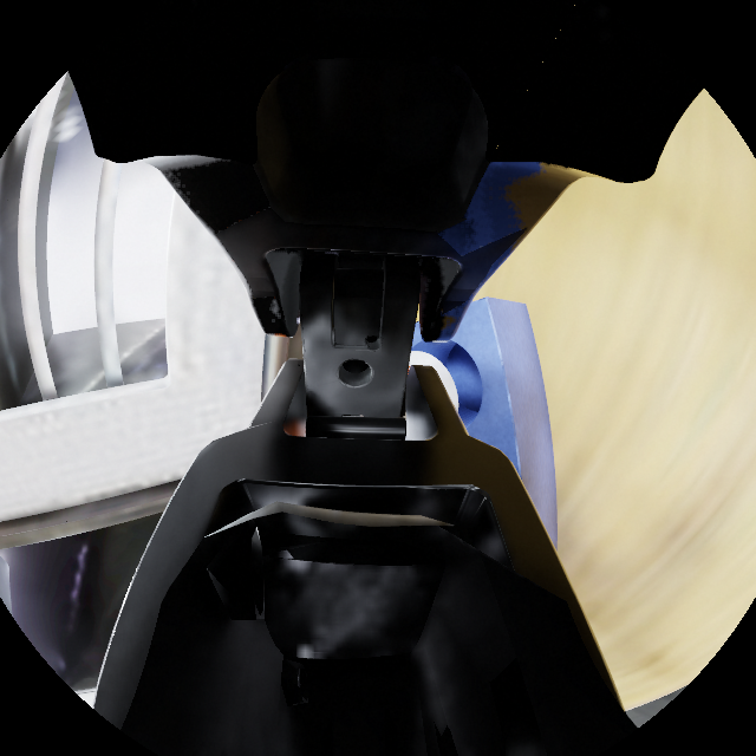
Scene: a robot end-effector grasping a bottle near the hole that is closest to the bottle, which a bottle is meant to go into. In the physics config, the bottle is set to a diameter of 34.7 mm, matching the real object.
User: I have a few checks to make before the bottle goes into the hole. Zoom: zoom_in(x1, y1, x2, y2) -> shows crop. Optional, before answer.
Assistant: zoom_in(350, 320, 530, 500)
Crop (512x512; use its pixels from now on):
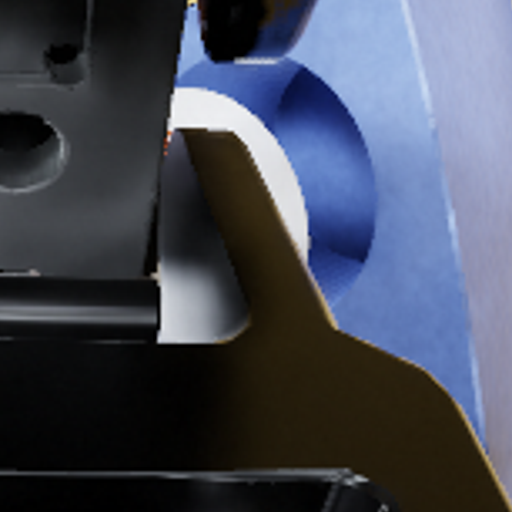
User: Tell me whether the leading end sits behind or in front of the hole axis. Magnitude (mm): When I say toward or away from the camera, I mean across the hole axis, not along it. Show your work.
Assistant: Leading end at (201, 221), hole at (250, 191)
Gap along the axis ≈ 9.8 mm
Pushed straight in, it lands at (244, 207)
Its miss has a component of 10.4 px away from the viewer
Scale that way ≈ 5.79 px/mm
Offset = 10.4 / 5.79 = 1.8 mm
=> Behind, 1.8 mm
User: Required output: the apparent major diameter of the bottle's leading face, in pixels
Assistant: 267 px
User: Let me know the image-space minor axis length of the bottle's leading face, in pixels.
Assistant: 192 px
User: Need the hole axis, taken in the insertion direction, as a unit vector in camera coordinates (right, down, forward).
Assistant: [0.71, -0.16, 0.68]
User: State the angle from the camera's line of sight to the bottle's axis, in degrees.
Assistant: 44 degrees
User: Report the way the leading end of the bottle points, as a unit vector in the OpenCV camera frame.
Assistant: [0.76, -0.16, 0.63]
